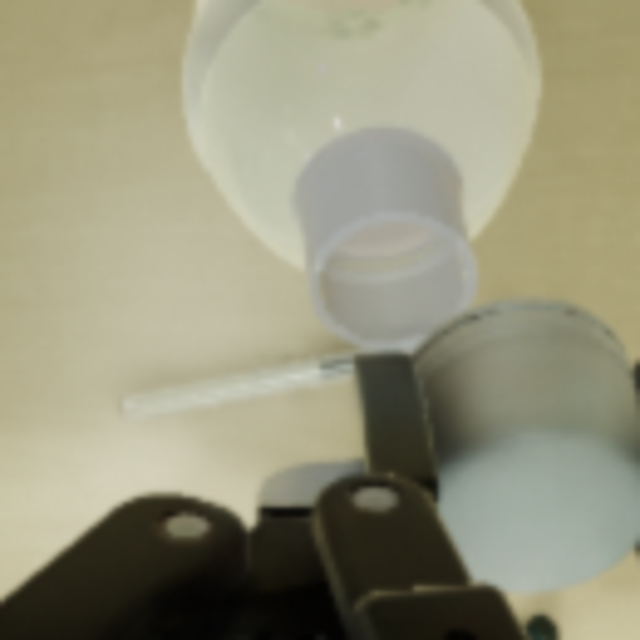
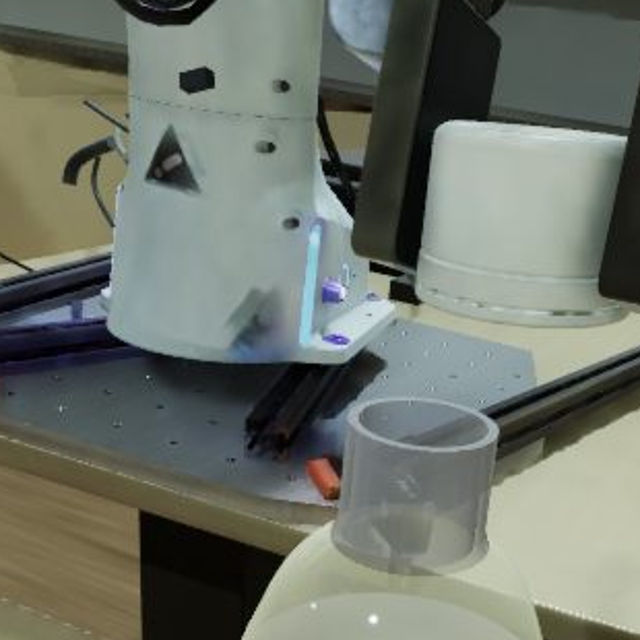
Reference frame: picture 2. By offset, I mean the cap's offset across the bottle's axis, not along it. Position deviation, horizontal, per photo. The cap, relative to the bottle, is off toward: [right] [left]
Right
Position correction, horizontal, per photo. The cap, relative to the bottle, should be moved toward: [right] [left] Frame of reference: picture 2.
Left
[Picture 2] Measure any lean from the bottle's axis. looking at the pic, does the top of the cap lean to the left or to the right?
left
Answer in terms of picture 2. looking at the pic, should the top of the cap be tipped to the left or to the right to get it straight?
right
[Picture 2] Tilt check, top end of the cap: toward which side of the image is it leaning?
Left
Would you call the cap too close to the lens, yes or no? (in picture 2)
Yes
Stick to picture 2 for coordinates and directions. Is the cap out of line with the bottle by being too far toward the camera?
Yes
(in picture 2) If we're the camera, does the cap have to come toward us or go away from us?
away from us
